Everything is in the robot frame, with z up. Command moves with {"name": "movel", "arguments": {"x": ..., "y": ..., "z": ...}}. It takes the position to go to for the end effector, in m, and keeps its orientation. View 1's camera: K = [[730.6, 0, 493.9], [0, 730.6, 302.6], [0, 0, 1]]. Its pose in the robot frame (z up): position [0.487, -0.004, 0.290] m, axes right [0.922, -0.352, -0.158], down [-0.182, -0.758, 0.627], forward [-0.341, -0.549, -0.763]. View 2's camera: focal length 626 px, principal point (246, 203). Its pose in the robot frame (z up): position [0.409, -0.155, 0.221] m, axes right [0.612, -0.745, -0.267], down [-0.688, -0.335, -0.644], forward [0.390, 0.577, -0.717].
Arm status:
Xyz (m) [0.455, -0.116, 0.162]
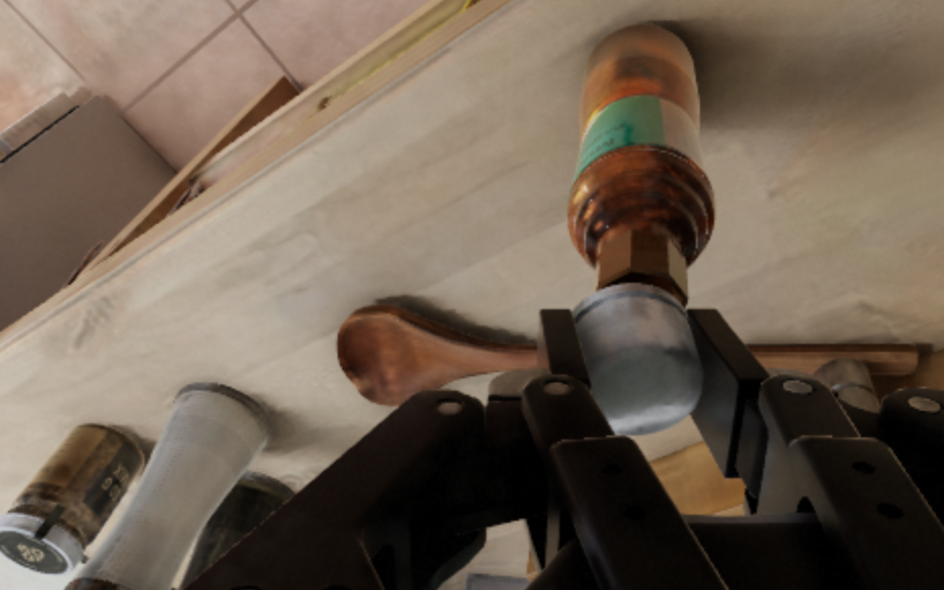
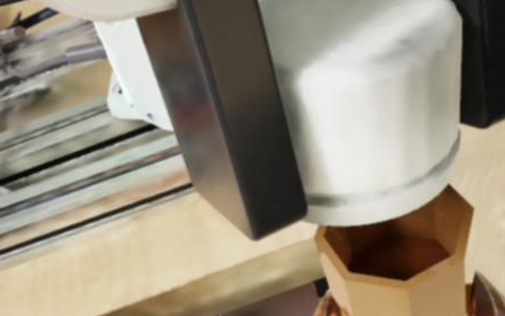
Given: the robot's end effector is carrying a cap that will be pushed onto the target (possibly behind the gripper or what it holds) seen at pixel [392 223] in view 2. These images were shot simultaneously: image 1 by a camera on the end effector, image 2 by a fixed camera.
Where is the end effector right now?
[0.455, -0.116, 0.162]

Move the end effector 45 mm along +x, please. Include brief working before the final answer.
Now at [0.455, -0.116, 0.162]
Move by [0.045, 0.000, 0.000]
x: 0.455 + 0.045 = 0.500
y: -0.116 + 0.000 = -0.116
z: 0.162 + 0.000 = 0.162
=> {"name": "movel", "arguments": {"x": 0.500, "y": -0.116, "z": 0.162}}

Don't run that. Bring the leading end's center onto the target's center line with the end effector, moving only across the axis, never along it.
{"name": "movel", "arguments": {"x": 0.457, "y": -0.120, "z": 0.162}}
